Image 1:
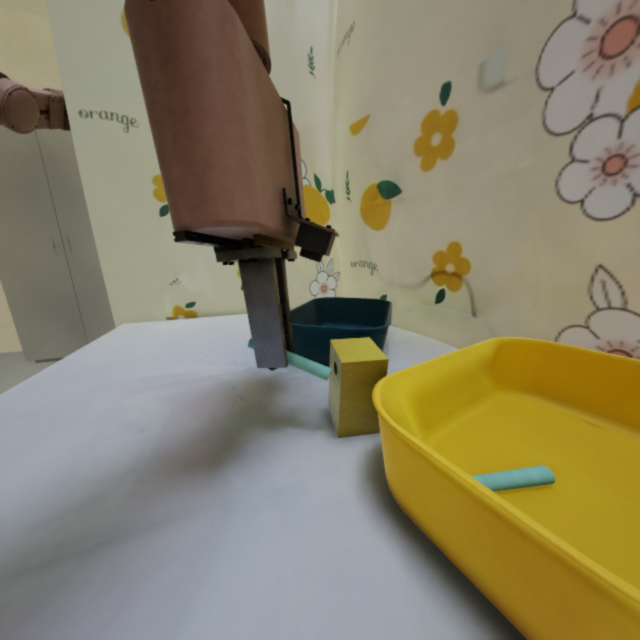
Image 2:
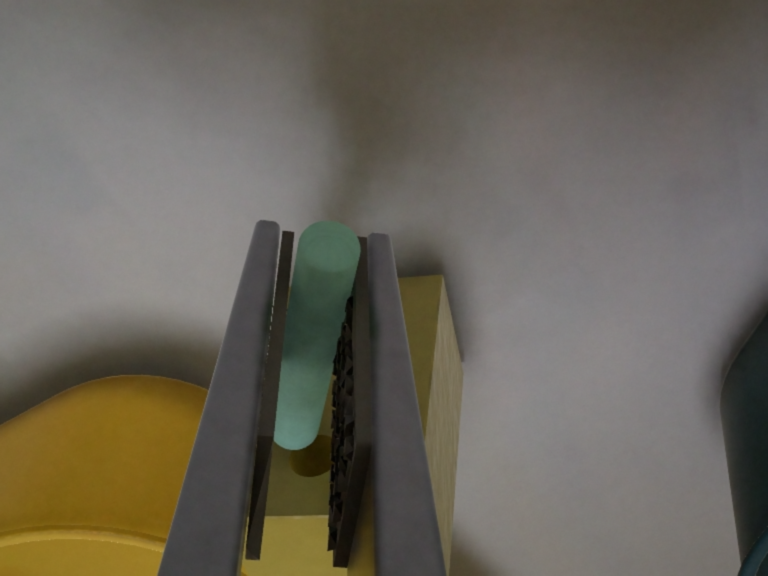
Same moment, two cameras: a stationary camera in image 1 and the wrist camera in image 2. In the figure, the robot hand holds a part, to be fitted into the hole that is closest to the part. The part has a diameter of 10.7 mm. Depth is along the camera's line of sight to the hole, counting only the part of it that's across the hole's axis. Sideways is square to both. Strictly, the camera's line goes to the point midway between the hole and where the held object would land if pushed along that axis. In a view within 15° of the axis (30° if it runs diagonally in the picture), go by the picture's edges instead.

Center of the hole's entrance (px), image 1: (335, 368)
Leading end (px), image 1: (329, 374)
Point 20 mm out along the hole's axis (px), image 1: (311, 370)
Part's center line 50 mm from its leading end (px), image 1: (274, 352)
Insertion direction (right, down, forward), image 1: [0.99, -0.05, 0.17]
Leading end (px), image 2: (293, 426)
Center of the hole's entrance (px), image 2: (314, 455)
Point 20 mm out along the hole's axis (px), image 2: (290, 392)
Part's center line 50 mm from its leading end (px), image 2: (315, 318)
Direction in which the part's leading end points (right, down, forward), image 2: [-0.16, 0.49, 0.86]
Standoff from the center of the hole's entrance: 5.8 mm
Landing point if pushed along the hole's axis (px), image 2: (300, 444)
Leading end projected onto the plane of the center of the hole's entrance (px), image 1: (336, 374)
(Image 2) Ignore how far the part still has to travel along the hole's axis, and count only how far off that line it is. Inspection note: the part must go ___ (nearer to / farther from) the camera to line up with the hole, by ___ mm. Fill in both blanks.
Nearer to, 4.7 mm
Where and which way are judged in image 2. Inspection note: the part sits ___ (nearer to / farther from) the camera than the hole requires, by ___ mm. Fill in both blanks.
Farther from, 4.7 mm
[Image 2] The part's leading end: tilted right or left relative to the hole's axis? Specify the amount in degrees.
Left, 12 deg
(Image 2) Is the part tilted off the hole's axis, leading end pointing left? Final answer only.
Yes
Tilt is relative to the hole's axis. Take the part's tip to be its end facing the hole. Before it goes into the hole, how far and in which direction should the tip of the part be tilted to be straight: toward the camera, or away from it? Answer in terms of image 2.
26° toward the camera
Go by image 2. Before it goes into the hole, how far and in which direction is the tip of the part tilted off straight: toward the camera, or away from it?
26° away from the camera
